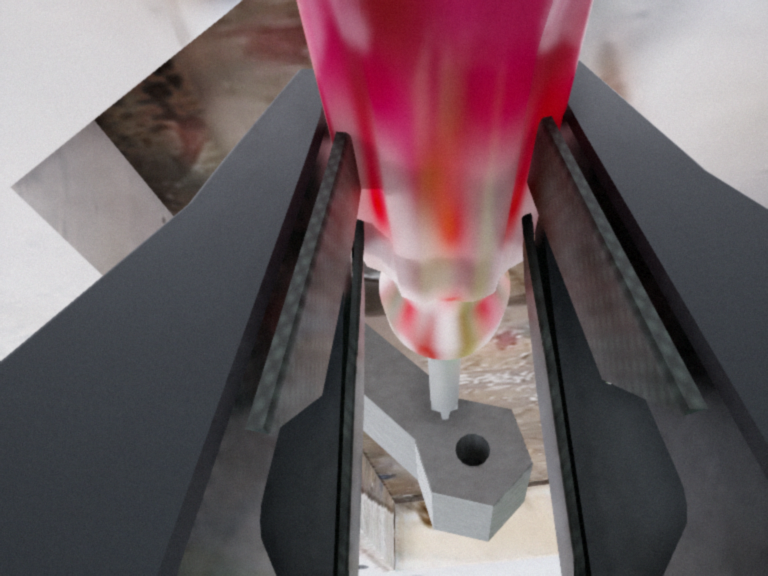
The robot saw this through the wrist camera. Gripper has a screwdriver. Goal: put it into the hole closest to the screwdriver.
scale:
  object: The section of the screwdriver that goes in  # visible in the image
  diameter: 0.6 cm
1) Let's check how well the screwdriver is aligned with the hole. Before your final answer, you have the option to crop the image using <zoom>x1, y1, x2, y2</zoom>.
<zoom>330, 300, 530, 500</zoom>
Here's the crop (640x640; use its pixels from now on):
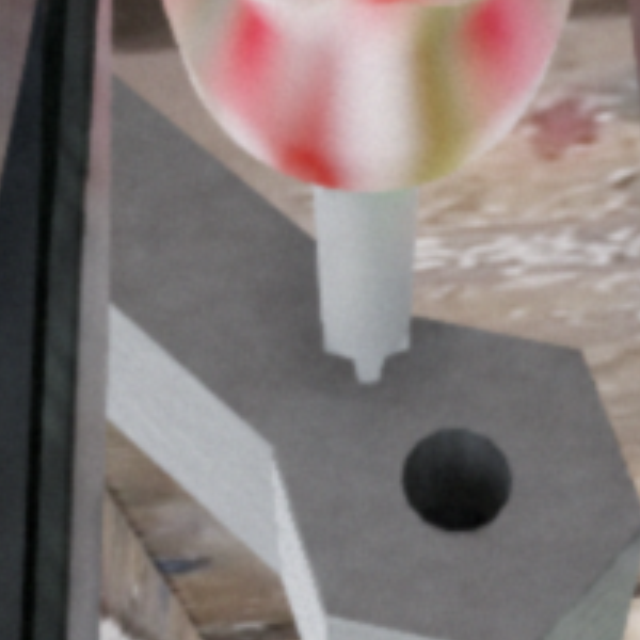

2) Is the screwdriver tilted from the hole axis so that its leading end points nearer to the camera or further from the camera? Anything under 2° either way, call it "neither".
further

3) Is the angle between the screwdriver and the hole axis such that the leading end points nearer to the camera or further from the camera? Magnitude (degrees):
11° further

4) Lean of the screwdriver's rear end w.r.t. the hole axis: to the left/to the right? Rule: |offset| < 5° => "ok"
ok

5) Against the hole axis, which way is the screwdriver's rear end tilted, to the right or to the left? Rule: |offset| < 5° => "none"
none

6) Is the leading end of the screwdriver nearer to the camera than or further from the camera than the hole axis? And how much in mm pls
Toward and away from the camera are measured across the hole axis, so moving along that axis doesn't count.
8.6 mm further

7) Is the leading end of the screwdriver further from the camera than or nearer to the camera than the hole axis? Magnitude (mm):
8.6 mm further

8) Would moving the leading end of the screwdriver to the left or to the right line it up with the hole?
right

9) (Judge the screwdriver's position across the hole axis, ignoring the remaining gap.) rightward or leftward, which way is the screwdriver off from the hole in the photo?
leftward

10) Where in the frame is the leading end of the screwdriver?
[366, 352]

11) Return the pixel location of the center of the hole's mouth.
[456, 479]

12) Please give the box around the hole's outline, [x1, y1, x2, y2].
[402, 428, 511, 531]

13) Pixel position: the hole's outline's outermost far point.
[457, 427]

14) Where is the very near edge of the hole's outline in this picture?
[455, 532]

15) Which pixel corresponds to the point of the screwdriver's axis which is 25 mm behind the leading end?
[366, 265]

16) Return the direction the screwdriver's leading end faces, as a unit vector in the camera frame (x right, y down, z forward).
[0.06, 0.34, 0.94]

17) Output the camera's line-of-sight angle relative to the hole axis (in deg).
21

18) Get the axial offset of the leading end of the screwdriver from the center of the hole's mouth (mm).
1.5

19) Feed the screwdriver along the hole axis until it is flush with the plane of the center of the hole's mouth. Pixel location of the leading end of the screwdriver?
[366, 360]

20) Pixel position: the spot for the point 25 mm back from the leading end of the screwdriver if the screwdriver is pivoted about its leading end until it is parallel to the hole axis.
[364, 196]
